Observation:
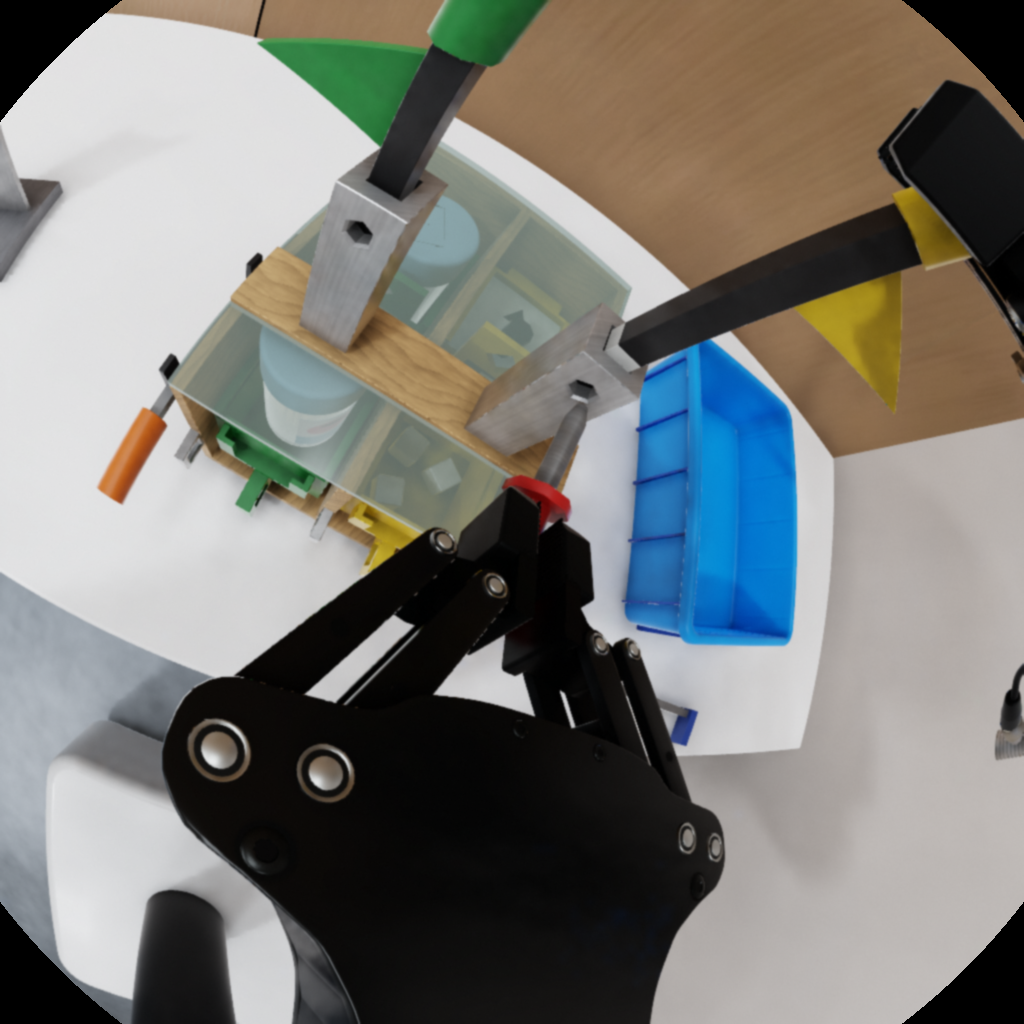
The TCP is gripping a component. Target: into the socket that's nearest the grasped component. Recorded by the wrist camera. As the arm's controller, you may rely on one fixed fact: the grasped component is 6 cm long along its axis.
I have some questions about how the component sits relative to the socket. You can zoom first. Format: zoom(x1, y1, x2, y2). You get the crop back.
zoom(510, 340, 670, 500)
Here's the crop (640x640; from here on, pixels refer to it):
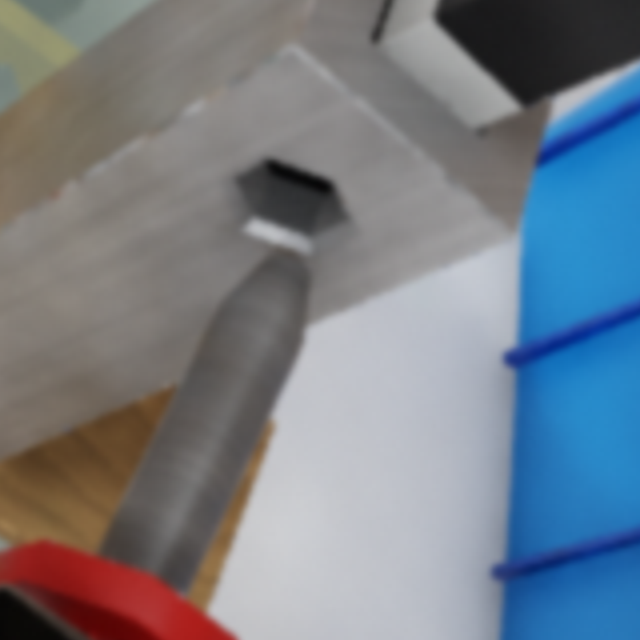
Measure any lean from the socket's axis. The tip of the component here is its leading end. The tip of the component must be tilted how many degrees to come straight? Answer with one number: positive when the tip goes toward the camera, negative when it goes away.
-2°
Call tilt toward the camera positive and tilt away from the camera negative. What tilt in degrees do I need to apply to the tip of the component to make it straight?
-2°
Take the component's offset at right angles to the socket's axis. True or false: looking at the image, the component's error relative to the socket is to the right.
True
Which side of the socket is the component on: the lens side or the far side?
the lens side
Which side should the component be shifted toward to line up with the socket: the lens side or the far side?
the far side
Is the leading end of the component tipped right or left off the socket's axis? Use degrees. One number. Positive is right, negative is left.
4
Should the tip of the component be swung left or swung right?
It should be swung left.
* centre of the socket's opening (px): (288, 206)
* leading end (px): (288, 267)
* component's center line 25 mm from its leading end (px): (133, 590)
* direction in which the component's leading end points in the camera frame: [0.43, -0.85, 0.30]
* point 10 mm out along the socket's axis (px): (244, 322)
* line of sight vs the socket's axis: 53°
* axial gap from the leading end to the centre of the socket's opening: 5 mm
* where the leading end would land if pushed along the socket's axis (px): (310, 207)
